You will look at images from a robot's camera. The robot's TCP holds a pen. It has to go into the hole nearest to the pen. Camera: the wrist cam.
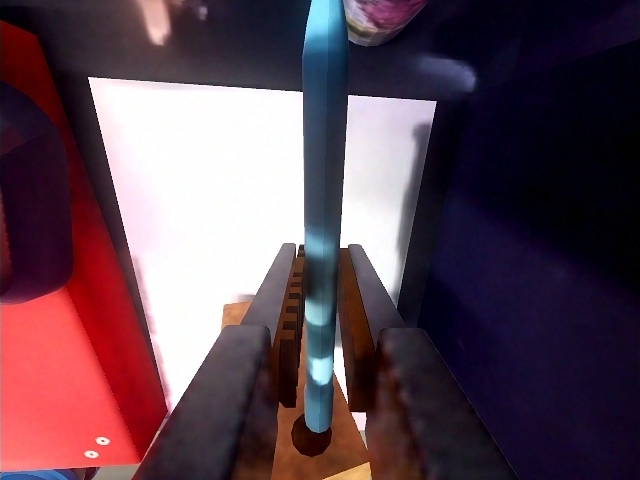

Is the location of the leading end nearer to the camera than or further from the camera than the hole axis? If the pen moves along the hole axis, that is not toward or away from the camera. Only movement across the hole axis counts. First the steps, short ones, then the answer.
Leading end at (318, 419), hole at (311, 432)
Gap along the axis ≈ 4.3 mm
Pushed straight in, it lands at (318, 426)
Its miss has a component of 6.3 px further from the camera
Scale that way ≈ 2.67 px/mm
Offset = 6.3 / 2.67 = 2.4 mm
Answer: Further
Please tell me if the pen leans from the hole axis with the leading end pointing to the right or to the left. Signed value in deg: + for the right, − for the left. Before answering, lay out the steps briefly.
Leading end at (318, 419)
50 mm back along its center line: (320, 323)
If it were straight, that would be at (323, 318)
The difference has a component of 2.7 px to the left
At about 3.04 px/mm, that's 2.7 / 3.04 = 0.9 mm
Its back end leans asin(0.9 / 50) = 1° that way, so its leading end points to the right
Answer: +1
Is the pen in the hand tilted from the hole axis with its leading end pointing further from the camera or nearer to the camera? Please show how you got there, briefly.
If it were straight, the pen would be seen about 33° from end-on
It's seen about 30° from end-on
Its back end leans 33 - 30 = 3° nearer to the camera, so its leading end points further from the camera
Answer: Further
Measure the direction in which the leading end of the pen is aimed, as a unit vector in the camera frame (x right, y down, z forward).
[-0.02, 0.92, 0.40]
